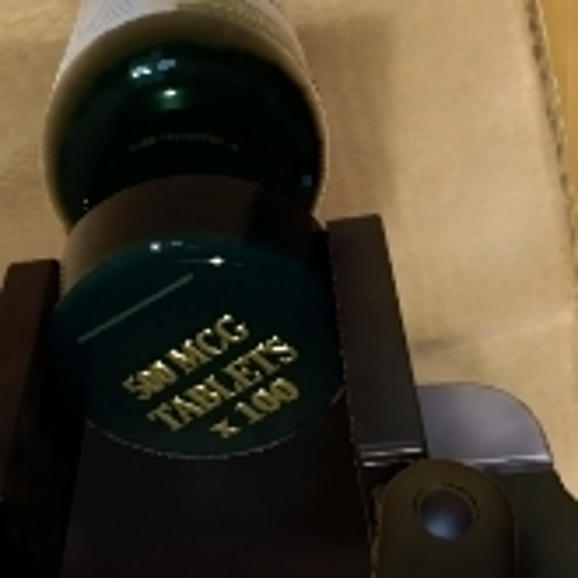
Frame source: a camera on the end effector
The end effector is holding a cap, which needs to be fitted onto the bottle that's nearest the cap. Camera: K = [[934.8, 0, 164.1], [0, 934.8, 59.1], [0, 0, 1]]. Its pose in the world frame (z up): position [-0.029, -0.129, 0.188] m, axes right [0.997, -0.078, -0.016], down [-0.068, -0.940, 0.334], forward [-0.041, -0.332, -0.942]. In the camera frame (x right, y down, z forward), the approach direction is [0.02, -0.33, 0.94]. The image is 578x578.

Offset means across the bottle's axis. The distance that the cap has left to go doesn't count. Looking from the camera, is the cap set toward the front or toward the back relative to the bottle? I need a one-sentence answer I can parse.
It is set toward the back.
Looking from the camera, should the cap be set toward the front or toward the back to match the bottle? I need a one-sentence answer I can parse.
It should be set toward the front.
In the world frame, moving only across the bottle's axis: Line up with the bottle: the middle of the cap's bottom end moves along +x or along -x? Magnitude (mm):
-x, 1.6 mm
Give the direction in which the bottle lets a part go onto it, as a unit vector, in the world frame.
[0.00, 0.00, -1.00]
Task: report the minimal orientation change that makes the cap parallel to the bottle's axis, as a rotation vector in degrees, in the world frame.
[-11, 1, 0]
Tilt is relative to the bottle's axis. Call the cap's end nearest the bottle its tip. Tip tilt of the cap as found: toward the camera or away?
As found, the tip is tilted 11° toward the camera.
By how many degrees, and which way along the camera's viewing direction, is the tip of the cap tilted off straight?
11° toward the camera
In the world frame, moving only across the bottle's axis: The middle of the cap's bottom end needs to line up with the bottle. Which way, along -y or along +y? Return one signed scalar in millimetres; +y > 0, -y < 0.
3.6
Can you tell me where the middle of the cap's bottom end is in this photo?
[198, 284]
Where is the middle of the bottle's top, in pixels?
[185, 233]
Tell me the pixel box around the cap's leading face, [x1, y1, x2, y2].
[57, 171, 341, 381]
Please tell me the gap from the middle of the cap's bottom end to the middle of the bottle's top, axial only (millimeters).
8.0 mm
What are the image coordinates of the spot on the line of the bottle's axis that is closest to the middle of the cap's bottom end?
[185, 262]
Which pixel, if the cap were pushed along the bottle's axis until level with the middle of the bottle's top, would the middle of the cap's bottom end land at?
[197, 254]
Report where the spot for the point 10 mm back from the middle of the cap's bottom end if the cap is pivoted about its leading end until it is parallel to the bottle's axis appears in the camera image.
[199, 327]
